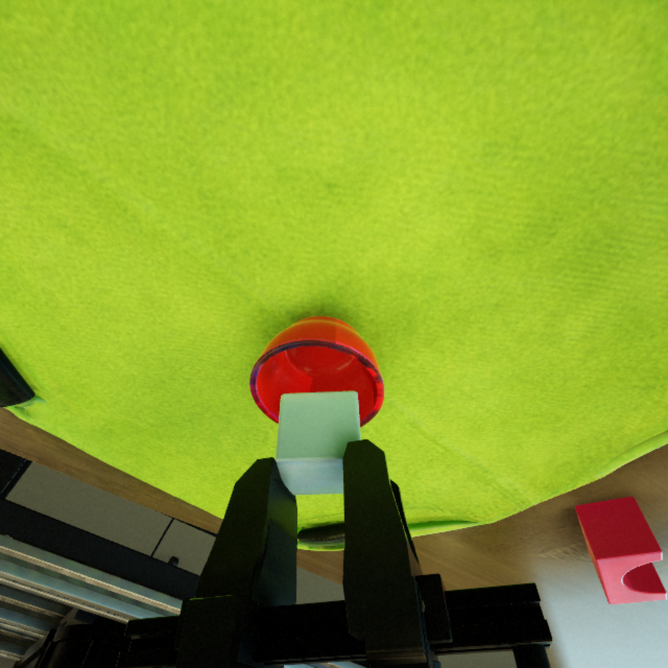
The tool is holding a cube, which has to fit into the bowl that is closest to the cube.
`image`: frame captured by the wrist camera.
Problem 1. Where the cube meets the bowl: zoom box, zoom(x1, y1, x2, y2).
zoom(190, 270, 440, 520)
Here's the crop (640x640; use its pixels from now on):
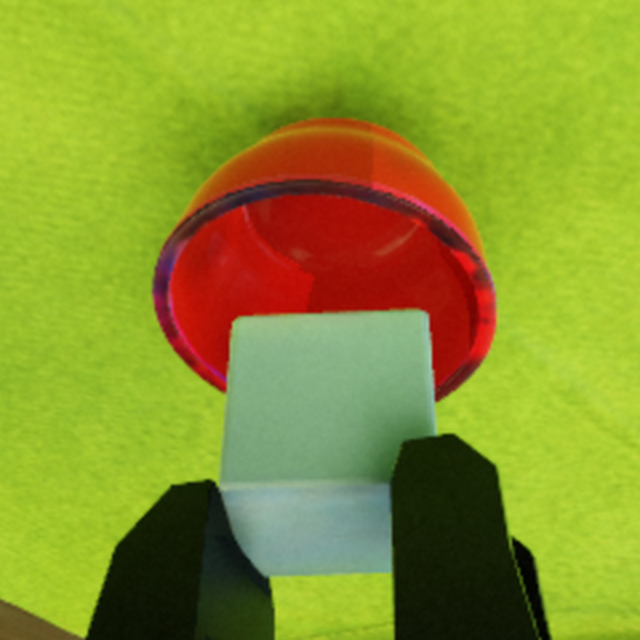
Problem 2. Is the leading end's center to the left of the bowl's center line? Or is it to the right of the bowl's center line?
right
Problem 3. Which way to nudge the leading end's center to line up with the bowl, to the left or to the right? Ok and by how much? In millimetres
2.5 mm left
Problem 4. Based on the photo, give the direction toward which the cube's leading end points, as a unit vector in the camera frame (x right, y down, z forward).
[-0.02, -0.72, 0.69]
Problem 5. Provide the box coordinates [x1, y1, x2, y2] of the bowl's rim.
[169, 196, 479, 415]
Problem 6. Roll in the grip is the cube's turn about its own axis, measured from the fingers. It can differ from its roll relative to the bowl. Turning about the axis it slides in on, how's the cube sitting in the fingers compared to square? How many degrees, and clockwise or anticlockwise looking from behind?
13.7 degrees clockwise
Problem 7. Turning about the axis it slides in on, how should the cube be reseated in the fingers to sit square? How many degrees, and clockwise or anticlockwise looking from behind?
13.7 degrees anticlockwise
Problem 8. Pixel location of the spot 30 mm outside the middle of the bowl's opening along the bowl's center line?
(295, 506)
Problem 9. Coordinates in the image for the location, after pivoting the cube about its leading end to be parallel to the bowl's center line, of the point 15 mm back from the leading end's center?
(323, 457)
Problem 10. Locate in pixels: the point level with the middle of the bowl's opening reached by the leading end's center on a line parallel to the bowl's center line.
(341, 318)
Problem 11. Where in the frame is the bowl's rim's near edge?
(338, 197)
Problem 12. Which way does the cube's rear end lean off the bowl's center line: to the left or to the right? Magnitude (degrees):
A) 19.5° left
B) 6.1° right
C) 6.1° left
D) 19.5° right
B
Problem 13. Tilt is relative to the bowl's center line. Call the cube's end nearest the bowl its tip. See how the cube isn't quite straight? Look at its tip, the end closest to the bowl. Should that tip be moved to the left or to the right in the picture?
Right
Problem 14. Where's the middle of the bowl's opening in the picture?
(323, 315)
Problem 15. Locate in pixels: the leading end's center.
(335, 362)
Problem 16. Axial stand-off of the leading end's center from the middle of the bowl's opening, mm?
7.8 mm
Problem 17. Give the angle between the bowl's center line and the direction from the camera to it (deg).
46.7
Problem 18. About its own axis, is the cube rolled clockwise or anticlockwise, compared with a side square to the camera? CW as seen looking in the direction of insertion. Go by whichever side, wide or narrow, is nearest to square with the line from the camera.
anticlockwise
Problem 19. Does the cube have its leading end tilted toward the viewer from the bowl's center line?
yes
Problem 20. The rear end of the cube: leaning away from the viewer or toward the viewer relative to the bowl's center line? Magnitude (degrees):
7.1° away
